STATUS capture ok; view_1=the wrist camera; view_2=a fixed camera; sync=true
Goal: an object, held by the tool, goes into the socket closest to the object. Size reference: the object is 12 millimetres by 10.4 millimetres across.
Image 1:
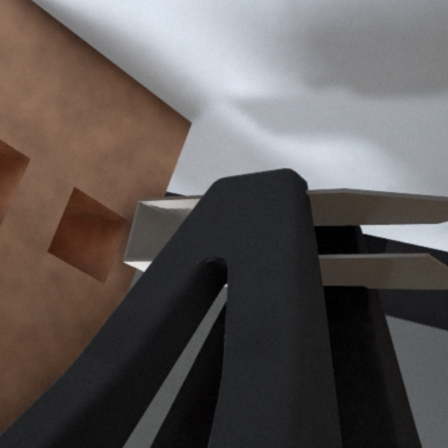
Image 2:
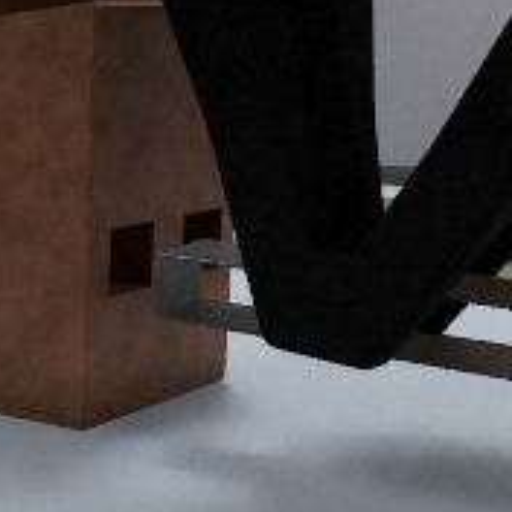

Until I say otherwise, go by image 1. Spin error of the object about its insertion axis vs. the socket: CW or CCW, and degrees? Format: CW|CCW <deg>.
CCW 5
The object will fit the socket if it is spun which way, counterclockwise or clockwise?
clockwise
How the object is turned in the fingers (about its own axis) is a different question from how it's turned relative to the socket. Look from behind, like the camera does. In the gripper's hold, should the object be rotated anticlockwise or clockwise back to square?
It should be rotated clockwise by 7 degrees.
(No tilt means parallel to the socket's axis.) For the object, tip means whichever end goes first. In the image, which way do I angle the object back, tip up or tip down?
Tip up
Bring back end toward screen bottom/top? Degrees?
Toward screen bottom, 4°
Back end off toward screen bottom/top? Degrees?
Toward screen top, 4°
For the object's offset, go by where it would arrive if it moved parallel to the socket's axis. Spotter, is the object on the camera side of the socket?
No
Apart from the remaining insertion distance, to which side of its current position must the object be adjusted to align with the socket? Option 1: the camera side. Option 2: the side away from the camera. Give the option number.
1
